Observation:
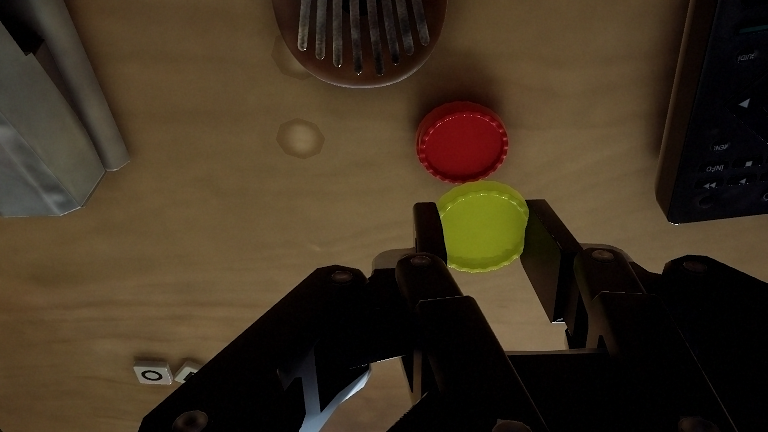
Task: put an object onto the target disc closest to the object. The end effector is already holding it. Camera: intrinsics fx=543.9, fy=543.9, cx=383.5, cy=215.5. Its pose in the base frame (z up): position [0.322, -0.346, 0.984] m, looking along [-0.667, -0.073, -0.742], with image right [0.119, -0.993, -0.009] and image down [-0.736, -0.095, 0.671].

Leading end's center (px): (478, 222)
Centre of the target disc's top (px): (463, 149)
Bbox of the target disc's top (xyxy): [419, 111, 508, 184]
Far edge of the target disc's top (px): (469, 183)
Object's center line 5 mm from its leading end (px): (480, 232)
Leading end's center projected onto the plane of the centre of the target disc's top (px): (466, 157)
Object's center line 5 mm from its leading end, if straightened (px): (480, 233)
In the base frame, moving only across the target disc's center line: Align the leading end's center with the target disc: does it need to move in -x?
No
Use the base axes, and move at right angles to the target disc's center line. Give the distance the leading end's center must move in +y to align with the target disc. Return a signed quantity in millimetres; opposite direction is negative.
1.8
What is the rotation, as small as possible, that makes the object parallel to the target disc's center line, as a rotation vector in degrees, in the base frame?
[0, -7, 0]
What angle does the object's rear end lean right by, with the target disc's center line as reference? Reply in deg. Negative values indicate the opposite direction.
2
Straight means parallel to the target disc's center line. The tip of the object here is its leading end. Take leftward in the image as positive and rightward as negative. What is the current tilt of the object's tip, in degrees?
2°
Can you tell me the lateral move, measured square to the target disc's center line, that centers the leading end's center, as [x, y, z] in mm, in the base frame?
[3.2, 1.8, 0.0]
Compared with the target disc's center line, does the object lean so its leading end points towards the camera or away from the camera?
Away
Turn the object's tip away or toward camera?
toward
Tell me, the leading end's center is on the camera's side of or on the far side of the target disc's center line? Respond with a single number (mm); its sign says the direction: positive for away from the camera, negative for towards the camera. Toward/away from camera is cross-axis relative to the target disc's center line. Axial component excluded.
3.6
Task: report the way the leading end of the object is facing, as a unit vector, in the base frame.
[-0.12, 0.00, -0.99]
